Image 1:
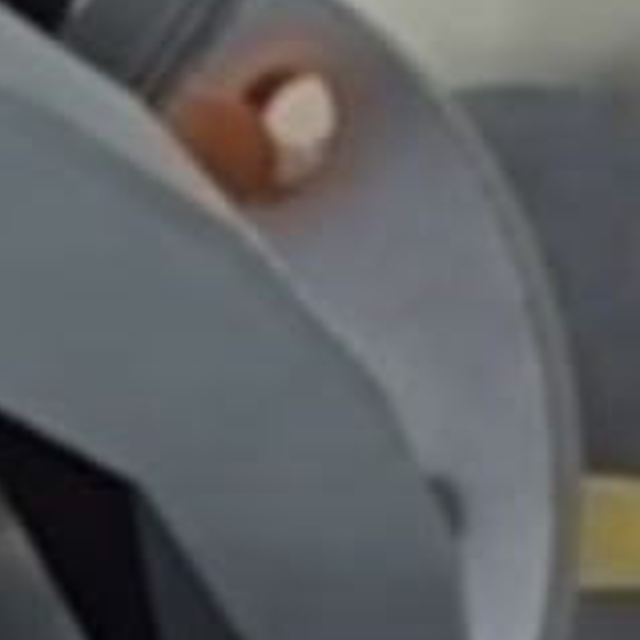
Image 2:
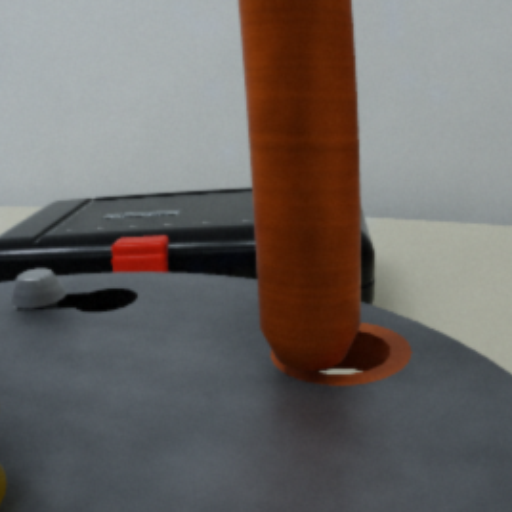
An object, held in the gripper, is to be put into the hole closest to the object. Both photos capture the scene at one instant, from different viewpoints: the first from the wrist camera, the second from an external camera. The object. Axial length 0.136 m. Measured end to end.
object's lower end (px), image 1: (245, 163)
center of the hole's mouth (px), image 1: (279, 125)
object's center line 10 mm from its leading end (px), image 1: (190, 146)
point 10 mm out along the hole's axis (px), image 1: (225, 107)
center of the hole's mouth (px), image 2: (340, 350)
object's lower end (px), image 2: (310, 353)
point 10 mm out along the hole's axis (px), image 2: (340, 276)
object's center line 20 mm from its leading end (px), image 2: (306, 190)
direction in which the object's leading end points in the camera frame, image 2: [0.09, 0.94, 0.34]
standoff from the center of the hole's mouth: 1 mm
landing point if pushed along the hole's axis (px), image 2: (310, 363)
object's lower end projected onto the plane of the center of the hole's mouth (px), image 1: (252, 165)
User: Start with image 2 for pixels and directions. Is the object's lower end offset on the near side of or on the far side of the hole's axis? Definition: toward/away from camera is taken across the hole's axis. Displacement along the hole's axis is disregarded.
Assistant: near side
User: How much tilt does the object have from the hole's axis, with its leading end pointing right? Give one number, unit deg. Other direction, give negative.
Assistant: -1
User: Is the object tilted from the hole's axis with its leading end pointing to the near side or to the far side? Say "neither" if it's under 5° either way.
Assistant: neither
